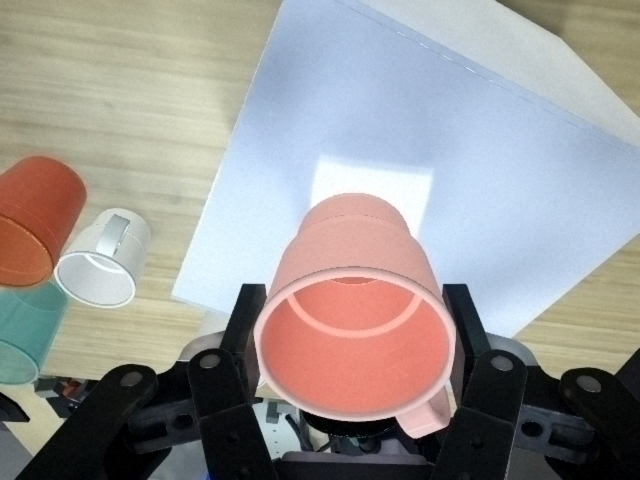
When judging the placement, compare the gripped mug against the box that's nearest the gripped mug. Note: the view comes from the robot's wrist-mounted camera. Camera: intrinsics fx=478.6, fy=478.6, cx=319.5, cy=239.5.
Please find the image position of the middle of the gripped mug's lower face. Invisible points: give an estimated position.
(353, 240)

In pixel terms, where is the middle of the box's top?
(398, 248)

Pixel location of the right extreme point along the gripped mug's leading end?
(409, 237)

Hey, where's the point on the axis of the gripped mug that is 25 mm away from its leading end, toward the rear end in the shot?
(353, 275)

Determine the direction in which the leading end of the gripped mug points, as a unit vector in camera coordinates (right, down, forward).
[0.06, -0.52, 0.85]

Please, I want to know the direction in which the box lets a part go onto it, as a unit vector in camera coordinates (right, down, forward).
[0.05, -0.66, 0.75]

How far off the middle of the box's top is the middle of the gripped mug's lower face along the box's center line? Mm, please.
5.2 mm

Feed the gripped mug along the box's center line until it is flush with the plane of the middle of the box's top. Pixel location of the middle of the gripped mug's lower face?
(353, 232)

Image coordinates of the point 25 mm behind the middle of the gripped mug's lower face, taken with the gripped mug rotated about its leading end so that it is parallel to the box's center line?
(353, 283)

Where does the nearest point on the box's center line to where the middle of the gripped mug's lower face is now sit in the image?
(399, 256)

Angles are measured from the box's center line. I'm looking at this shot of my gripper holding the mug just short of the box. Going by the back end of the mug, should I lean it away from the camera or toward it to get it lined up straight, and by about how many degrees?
Away from the camera, 10°

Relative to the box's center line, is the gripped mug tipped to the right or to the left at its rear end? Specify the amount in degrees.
1 degree right

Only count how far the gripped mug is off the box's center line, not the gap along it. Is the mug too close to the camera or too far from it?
Too close
